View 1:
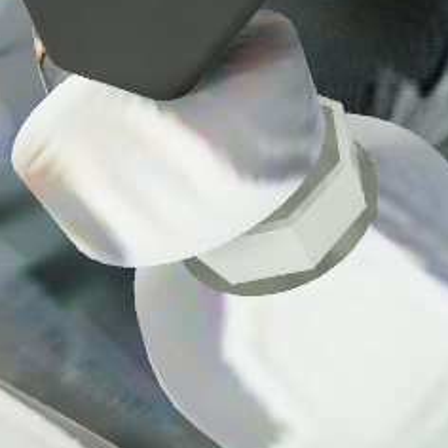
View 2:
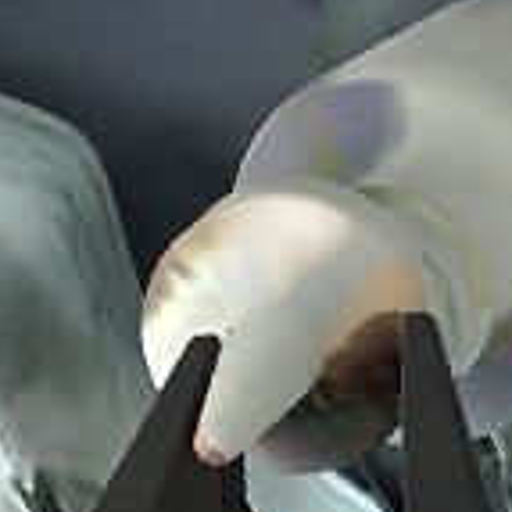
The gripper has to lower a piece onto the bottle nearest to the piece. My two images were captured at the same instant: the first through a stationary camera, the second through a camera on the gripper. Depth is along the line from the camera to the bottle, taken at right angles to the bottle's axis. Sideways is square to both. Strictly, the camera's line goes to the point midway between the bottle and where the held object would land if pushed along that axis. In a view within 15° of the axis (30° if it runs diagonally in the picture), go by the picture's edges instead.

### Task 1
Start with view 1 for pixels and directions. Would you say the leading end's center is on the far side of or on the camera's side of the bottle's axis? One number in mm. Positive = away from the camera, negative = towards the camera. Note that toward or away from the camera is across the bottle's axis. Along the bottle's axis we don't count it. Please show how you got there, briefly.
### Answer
View 1: leading end at (194,162), bottle at (248,154)
View 2: leading end at (303,305), bottle at (358,324)
Let g be the gap along the axis, d the offset away from view 1's camera, and s the offset to the right in view 1
s ≈ -7.1 mm
In view 1 it looks 2.4 mm out along the axis: 0.75 g + 0.66 d + 0.04 s = 2.4
In view 2 it looks 2.7 mm out along the axis: 0.49 g - 0.82 d + 0.31 s = 2.7
Solving: g = 5.8 mm, d = -2.5 mm
Final answer: -2.5
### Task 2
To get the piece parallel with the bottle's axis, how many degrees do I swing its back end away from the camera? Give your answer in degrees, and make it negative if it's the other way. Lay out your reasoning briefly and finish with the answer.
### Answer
Leading end at (194,162)
10 mm back along its center line: (162,102)
If it were straight, that would be at (161,108)
The difference has a component of 5.3 px away from the camera
At about 4.37 px/mm, that's 5.3 / 4.37 = 1.2 mm
Its back end leans asin(1.2 / 10) = 7° that way, so its leading end points towards the camera
Final answer: -7
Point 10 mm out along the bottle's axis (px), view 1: (222,104)
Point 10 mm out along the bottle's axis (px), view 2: (336,353)
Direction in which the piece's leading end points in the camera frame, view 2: [0.17, -0.21, 0.96]
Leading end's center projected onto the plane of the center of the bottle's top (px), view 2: (317,290)
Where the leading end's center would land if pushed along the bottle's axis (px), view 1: (210,188)
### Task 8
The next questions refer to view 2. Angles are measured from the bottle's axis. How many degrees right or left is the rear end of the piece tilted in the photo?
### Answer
7° right.
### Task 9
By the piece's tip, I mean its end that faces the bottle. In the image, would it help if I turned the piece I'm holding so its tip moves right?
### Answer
Yes
